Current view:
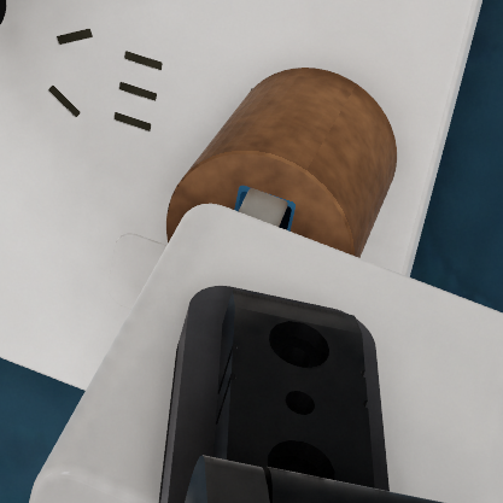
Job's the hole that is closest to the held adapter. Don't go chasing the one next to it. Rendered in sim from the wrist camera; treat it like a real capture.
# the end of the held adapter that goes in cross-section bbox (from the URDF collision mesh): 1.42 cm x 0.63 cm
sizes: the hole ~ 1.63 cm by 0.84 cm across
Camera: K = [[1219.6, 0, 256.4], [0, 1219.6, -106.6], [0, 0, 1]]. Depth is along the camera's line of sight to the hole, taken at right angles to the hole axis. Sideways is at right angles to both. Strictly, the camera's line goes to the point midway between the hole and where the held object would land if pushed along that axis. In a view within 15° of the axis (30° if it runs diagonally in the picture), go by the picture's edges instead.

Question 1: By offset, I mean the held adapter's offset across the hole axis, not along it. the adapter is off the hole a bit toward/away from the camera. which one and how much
toward, 4.4 mm

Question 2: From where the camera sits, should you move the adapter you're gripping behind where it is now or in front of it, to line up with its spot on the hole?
Behind

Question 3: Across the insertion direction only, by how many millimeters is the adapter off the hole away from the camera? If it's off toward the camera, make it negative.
-4.4 mm

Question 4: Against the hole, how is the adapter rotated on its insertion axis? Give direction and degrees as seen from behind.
Clockwise 4°

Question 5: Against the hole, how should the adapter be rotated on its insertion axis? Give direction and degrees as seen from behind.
Anticlockwise 4°

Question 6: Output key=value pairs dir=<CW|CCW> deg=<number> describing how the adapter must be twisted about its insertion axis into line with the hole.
dir=CCW deg=4

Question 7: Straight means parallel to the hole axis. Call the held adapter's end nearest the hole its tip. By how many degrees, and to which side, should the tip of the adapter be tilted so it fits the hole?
4° to the right

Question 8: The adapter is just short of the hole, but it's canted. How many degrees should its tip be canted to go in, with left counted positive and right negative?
-4°

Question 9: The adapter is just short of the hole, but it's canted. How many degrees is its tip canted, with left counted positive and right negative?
+4°

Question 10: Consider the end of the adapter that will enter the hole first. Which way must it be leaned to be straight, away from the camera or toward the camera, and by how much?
Away from the camera, 3°

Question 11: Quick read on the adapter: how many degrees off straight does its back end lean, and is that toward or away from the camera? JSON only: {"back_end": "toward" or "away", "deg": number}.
{"back_end": "away", "deg": 3}

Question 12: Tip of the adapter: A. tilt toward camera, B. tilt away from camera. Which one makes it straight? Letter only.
B
